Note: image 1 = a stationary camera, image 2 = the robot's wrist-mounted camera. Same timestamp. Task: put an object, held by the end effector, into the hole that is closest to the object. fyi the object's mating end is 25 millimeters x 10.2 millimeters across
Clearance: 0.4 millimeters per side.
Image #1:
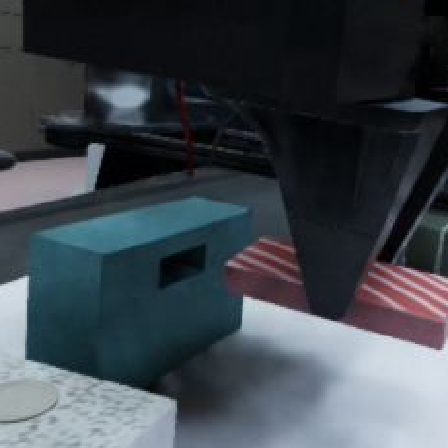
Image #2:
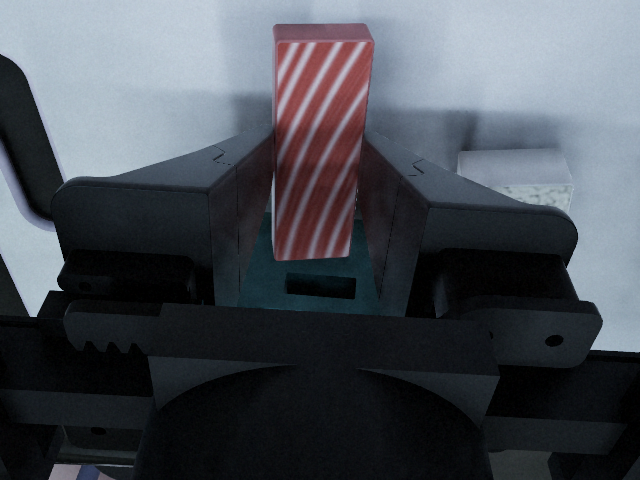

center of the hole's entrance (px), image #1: (183, 265)
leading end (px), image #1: (244, 261)
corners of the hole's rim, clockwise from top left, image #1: (160, 259), (206, 242), (204, 270), (158, 290)
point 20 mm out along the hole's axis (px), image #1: (231, 278)
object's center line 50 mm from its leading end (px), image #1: (377, 295)
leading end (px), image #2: (310, 249)
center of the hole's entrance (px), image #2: (320, 285)
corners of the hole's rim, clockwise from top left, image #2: (286, 272), (356, 278), (355, 299), (282, 293)
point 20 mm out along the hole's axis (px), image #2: (322, 244)
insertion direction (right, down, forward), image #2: [-0.03, 0.75, 0.66]
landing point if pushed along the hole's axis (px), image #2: (309, 296)
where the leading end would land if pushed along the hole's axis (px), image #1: (191, 247)
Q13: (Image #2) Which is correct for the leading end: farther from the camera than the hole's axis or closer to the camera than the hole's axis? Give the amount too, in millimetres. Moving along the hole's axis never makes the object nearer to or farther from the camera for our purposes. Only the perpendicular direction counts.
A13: closer, 5.5 mm
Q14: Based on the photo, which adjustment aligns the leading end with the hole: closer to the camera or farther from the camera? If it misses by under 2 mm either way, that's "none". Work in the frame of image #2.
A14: farther
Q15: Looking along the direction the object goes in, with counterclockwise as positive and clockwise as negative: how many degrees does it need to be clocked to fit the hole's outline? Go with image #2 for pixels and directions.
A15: -13°
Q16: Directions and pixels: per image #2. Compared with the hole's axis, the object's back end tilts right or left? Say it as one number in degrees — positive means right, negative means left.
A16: 1
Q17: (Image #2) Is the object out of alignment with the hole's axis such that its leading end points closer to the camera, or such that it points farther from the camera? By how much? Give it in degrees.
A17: farther, 1°
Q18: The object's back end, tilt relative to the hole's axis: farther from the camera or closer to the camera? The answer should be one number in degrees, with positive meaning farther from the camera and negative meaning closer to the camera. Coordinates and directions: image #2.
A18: -1
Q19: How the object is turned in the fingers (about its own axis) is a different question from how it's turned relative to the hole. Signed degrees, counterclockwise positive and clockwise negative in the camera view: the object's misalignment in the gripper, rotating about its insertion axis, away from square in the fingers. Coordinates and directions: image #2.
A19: 9°
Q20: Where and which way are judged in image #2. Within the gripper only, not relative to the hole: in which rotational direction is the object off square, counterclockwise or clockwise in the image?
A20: Counterclockwise
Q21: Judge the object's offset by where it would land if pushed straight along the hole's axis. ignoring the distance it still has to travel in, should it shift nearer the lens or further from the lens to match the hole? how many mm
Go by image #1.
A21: nearer the lens, 1.1 mm
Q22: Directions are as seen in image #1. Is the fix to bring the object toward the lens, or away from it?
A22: Toward the lens, 1.1 mm.
